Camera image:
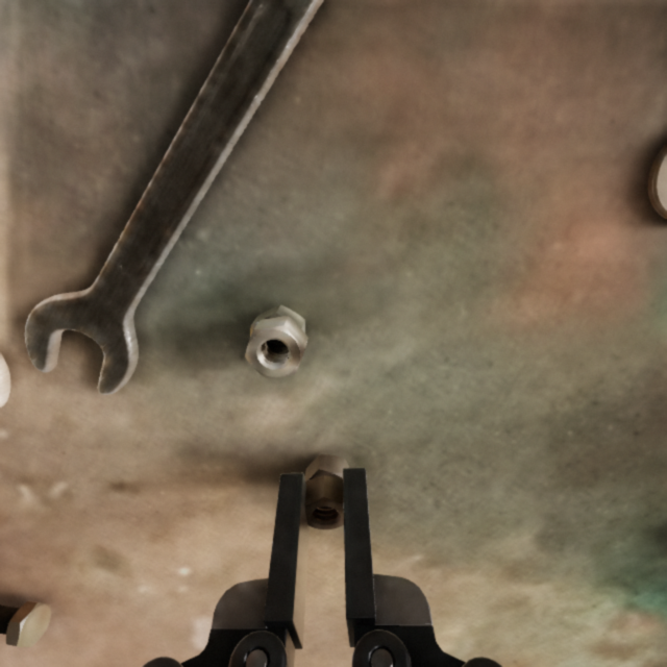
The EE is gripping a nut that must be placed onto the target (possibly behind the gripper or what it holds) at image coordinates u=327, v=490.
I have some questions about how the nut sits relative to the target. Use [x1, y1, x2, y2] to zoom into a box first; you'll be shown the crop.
[260, 420, 370, 530]
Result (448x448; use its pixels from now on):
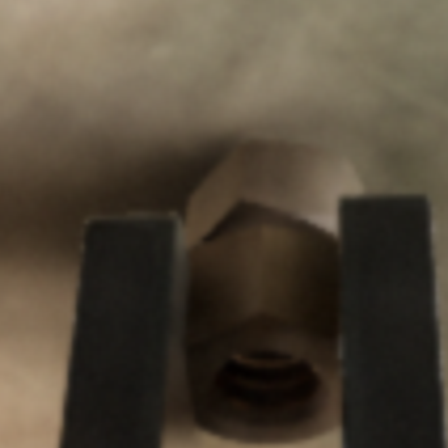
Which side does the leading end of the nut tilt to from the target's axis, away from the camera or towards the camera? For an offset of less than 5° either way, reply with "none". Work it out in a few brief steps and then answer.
If it were straight, the nut would be seen about 43° from end-on
It's seen about 54° from end-on
Its rear end leans 54 - 43 = 11° away from the camera, so its leading end points towards the camera
Answer: Towards
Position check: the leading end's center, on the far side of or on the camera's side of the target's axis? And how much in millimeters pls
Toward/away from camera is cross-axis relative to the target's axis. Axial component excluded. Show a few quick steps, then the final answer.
Leading end at (269, 285), target at (277, 285)
Gap along the axis ≈ 3.7 mm
Pushed straight on, it lands at (272, 251)
Its miss has a component of 32.7 px towards the camera
Scale that way ≈ 9.91 px/mm
Offset = 32.7 / 9.91 = 3.3 mm
Answer: 3.3 mm to the camera's side
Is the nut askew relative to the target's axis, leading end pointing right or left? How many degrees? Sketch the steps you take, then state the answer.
Leading end at (269, 285)
10 mm back along its center line: (266, 406)
If it were straight, that would be at (258, 387)
The difference has a component of 9.9 px right
At about 13.96 px/mm, that's 9.9 / 13.96 = 0.7 mm
Its rear end leans asin(0.7 / 10) = 4° that way, so its leading end points left
Answer: 4° left
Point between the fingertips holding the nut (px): (267, 291)
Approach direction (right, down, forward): [0.06, -0.37, 0.93]
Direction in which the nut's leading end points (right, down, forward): [0.00, -0.54, 0.84]
